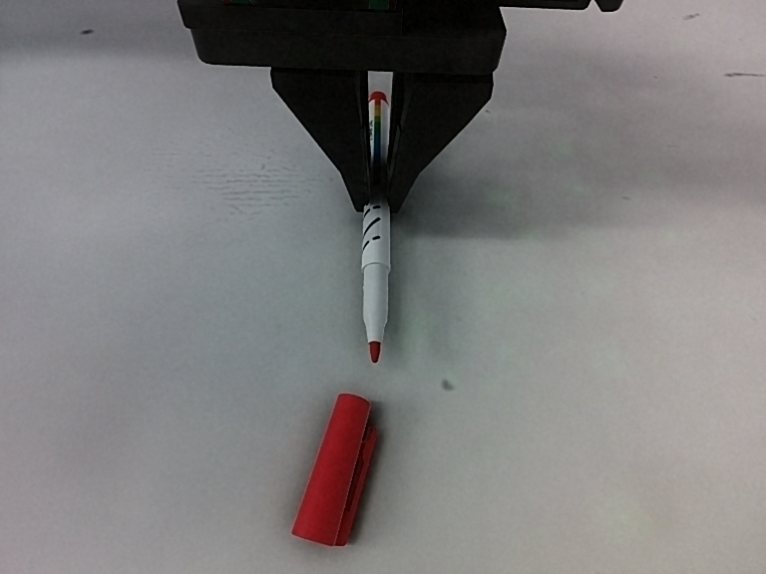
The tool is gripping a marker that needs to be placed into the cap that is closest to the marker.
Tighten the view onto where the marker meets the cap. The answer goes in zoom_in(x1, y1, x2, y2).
zoom_in(270, 280, 430, 440)
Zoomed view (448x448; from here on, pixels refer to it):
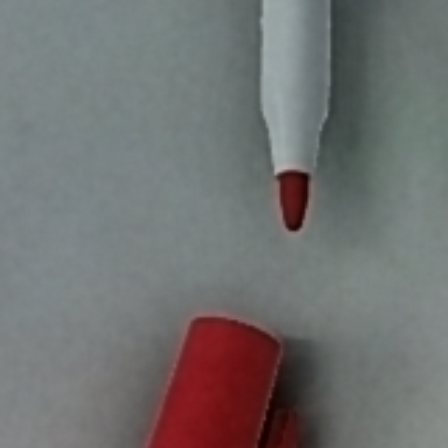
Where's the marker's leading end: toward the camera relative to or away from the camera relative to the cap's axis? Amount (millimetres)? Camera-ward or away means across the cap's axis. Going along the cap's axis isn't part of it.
toward, 8.0 mm
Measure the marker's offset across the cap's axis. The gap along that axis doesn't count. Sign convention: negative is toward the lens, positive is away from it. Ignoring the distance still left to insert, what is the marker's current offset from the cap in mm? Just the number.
-8.0
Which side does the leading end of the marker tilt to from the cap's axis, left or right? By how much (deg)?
right, 14 deg
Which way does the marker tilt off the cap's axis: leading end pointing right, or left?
right
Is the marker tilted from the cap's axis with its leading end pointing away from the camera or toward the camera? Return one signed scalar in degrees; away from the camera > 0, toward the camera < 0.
-2
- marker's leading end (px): [293, 231]
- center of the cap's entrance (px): [236, 334]
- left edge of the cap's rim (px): [196, 322]
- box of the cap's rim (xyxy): [197, 317, 276, 350]
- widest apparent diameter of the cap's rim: 83 px
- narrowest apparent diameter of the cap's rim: 23 px
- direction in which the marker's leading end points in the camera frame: [0.00, 0.84, -0.54]
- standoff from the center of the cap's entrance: 10.7 mm
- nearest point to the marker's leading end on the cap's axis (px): [262, 248]
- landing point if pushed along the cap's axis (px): [267, 321]
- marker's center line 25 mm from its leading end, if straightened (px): [347, 46]
